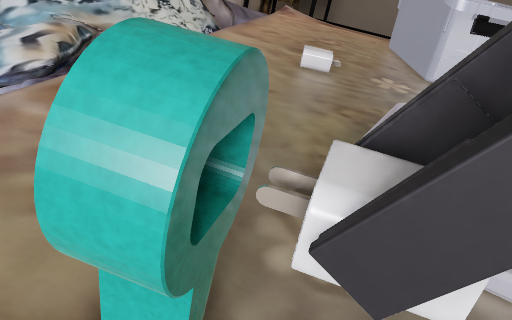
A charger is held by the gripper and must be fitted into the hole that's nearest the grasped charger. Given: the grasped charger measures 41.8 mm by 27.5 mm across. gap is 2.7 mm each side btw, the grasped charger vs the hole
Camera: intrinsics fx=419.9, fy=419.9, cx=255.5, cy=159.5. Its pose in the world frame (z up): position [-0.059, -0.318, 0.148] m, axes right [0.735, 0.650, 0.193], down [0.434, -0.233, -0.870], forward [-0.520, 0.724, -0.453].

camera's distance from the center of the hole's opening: 13.3 cm
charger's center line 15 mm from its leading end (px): (311, 197)
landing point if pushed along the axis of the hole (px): (223, 168)

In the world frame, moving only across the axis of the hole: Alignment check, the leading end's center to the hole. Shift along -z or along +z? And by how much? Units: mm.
4.0 mm -z

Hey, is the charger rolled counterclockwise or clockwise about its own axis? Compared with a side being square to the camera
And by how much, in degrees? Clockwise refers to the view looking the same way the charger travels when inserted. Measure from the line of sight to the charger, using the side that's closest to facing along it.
31° counterclockwise
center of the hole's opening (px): (226, 174)

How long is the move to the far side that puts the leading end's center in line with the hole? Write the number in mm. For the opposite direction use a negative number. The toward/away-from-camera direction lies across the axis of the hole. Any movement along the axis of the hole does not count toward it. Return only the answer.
+5.2

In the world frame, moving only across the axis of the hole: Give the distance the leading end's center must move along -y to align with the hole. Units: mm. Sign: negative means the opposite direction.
-3.4

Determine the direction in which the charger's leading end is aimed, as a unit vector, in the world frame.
[-0.92, -0.40, 0.00]

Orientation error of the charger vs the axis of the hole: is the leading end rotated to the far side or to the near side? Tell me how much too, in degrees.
0°
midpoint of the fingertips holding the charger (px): (358, 220)
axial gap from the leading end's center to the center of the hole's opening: 12.7 mm

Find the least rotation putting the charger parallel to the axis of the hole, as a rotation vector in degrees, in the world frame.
[0, 0, 0]
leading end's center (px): (263, 181)

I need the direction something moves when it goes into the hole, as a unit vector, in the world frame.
[-0.92, -0.40, 0.00]
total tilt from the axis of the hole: 0°
